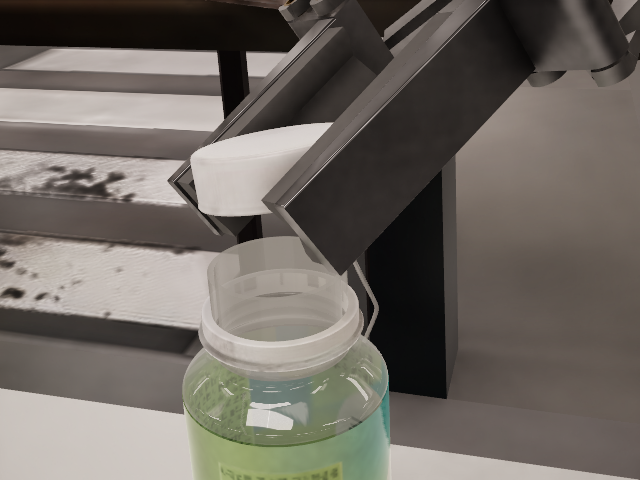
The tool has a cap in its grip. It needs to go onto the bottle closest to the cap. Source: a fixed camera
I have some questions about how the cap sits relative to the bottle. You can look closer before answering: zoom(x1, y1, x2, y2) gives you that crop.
zoom(130, 60, 430, 360)
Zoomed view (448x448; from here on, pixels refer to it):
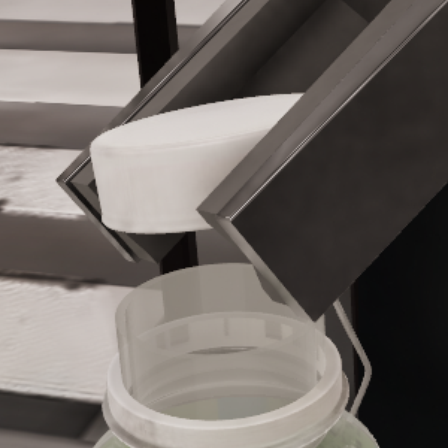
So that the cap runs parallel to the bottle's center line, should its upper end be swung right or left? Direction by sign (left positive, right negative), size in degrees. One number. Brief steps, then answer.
Bottom at [227, 196]
10 mm back along its center line: [216, 135]
If it were straight, that would be at [223, 137]
The difference has a component of 6.9 px left
At about 6.36 px/mm, that's 6.9 / 6.36 = 1.1 mm
Its upper end leans asin(1.1 / 10) = 6° that way, so its bottom points right
Final answer: -6
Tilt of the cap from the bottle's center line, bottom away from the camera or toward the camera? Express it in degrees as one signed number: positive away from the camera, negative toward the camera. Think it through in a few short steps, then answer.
Bottom at [227, 196]
10 mm back along its center line: [216, 135]
If it were straight, that would be at [223, 137]
The difference has a component of 3.6 px away from the camera
At about 2.08 px/mm, that's 3.6 / 2.08 = 1.7 mm
Its upper end leans asin(1.7 / 10) = 10° that way, so its bottom points toward the camera
Final answer: -10
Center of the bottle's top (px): [219, 307]
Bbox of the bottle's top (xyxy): [114, 263, 324, 359]
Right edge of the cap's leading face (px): [352, 174]
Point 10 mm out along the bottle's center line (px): [215, 253]
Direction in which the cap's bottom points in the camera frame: [0.16, 0.95, 0.27]
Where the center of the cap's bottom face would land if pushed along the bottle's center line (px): [235, 302]
